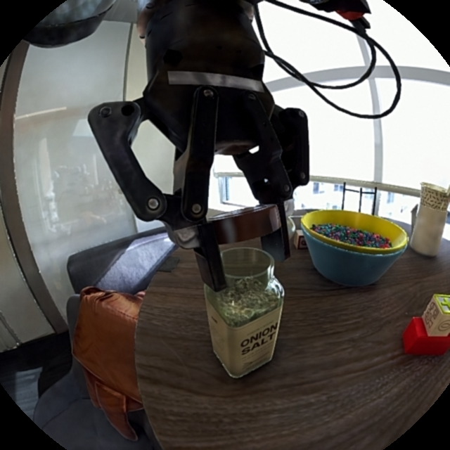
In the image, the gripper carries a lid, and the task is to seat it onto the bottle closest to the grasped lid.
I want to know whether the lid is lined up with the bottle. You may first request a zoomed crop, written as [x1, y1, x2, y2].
[180, 180, 300, 300]
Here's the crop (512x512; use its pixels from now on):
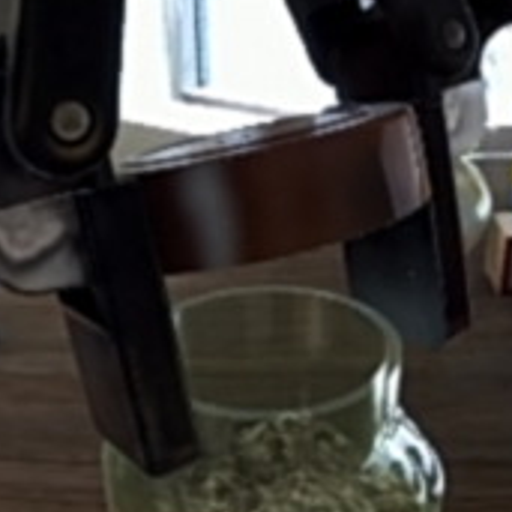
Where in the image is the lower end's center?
x=263, y=224
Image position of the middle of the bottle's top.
x=267, y=343
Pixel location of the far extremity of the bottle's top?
x=266, y=285
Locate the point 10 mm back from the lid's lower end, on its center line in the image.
x=247, y=152
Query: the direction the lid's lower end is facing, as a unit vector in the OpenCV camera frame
[0.22, 0.97, 0.12]
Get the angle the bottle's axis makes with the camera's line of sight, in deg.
61°
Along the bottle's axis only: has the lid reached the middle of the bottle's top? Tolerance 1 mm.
No
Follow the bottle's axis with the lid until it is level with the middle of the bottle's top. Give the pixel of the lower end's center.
x=265, y=341
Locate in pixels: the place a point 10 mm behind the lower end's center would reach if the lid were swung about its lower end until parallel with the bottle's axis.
x=261, y=153
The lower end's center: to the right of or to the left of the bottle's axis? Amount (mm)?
0 mm
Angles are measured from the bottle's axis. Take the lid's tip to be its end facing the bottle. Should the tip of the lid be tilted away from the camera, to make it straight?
Yes
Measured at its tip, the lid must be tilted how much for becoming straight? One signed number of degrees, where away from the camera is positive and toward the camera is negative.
+10°
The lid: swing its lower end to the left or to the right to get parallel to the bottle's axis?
Left
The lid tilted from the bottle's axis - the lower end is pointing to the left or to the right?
Right
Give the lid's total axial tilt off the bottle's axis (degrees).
15°
